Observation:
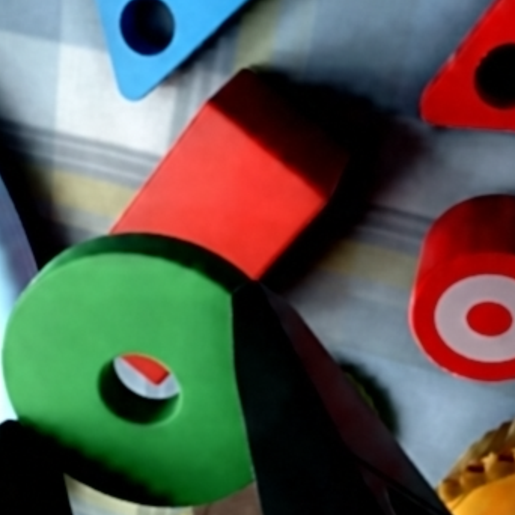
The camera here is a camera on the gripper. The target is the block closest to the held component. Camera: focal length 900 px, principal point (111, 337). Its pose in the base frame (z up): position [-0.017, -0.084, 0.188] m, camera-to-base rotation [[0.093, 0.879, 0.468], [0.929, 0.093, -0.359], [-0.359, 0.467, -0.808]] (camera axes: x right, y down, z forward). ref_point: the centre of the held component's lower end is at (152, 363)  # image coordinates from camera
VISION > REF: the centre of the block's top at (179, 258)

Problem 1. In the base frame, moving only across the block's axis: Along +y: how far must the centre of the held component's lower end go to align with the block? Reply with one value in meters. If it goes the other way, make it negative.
-0.0108

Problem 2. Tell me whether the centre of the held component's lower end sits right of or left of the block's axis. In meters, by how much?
Right, 0.0103 m

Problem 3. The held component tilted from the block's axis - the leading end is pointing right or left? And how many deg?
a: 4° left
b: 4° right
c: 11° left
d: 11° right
a

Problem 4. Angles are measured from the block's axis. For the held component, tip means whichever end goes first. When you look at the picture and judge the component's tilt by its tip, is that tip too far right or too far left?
The tip is too far left.

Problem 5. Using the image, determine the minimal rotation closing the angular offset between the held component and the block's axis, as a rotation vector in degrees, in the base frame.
[4, -1, 0]

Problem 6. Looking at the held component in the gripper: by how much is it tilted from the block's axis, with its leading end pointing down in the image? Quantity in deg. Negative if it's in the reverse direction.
-1

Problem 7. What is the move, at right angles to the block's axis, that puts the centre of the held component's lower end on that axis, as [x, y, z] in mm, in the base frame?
[3.8, -10.8, 0.0]

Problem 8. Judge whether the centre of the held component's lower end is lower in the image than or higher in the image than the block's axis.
Higher

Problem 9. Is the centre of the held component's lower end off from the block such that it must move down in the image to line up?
Yes
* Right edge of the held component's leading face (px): (297, 386)
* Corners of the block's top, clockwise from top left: (207, 96), (333, 199), (156, 391), (52, 307)
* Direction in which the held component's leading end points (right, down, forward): [0.29, -0.49, 0.82]
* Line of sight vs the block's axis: 30°
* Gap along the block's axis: 0.0476 m
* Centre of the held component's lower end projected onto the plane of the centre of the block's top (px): (230, 243)
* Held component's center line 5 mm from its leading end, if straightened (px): (141, 380)
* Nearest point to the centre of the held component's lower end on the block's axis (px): (90, 377)
